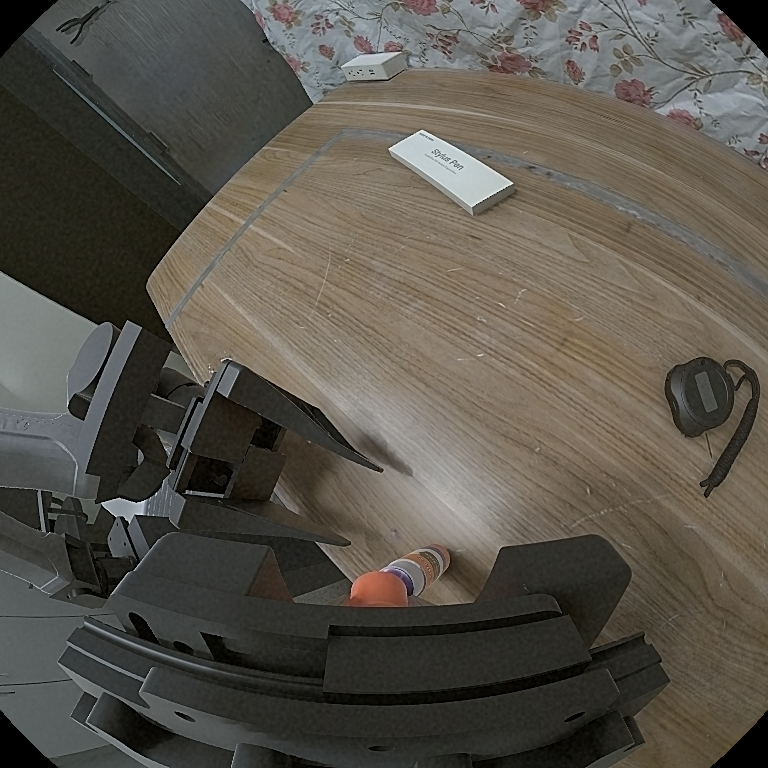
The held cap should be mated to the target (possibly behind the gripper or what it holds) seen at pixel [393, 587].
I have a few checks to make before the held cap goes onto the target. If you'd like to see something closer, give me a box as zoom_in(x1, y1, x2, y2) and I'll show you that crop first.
zoom_in(330, 540, 440, 650)
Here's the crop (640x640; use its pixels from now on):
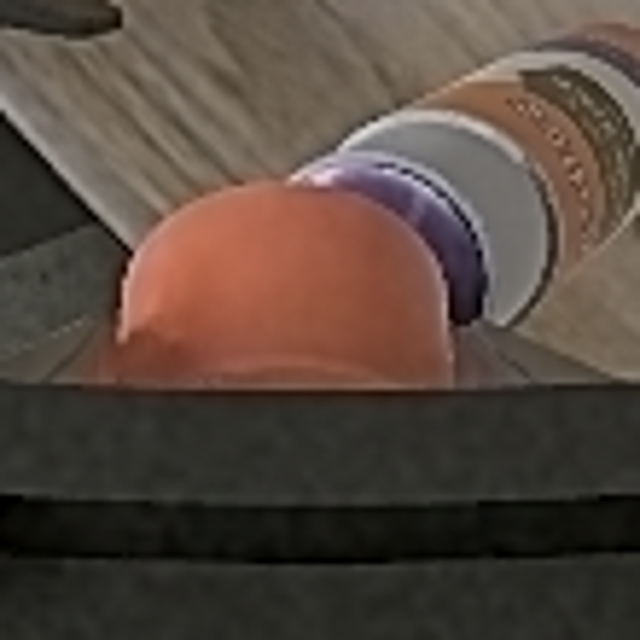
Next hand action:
Swing the held cap's back end 20° left and 22° up in the image, pivoting on its leading end. Shift the held cap 2 mm down in the image. Then push it straight on.
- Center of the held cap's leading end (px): (284, 307)
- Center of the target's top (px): (370, 274)
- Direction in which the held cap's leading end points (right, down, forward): [-0.02, -0.05, 1.00]
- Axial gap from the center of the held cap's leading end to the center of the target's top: 21 mm
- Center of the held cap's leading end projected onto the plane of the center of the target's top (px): (370, 253)
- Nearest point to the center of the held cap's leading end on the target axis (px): (284, 330)
